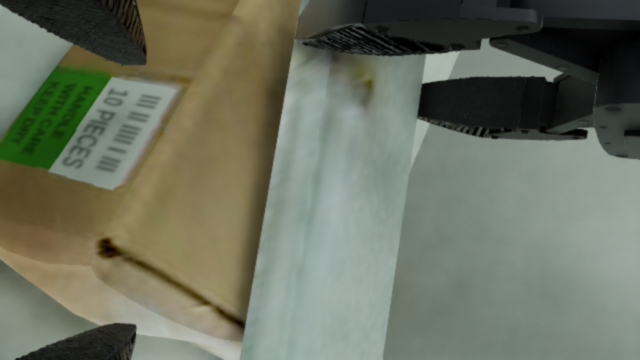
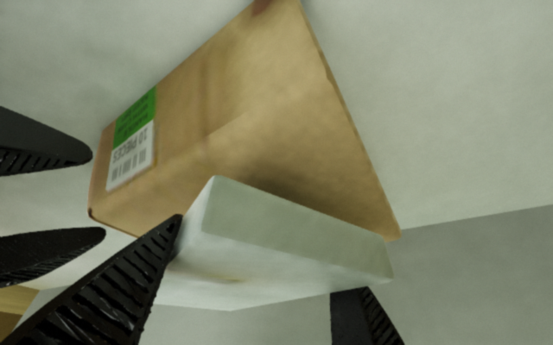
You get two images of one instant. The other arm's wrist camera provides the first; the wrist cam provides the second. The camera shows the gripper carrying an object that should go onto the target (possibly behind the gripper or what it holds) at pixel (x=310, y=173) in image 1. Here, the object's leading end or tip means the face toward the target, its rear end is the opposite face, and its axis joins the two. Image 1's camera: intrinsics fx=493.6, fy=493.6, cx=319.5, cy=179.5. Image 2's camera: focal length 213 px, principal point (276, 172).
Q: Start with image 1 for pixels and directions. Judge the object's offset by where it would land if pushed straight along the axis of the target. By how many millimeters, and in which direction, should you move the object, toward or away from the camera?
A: 16.8 mm away from the camera
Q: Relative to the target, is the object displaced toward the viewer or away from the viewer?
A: Toward the viewer
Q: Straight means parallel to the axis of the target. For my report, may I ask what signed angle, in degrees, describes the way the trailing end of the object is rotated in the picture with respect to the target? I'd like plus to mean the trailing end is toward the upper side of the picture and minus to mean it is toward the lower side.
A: -5°
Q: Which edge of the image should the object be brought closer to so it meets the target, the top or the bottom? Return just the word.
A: top
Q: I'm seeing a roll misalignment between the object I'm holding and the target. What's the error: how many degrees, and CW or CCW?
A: 24° CCW
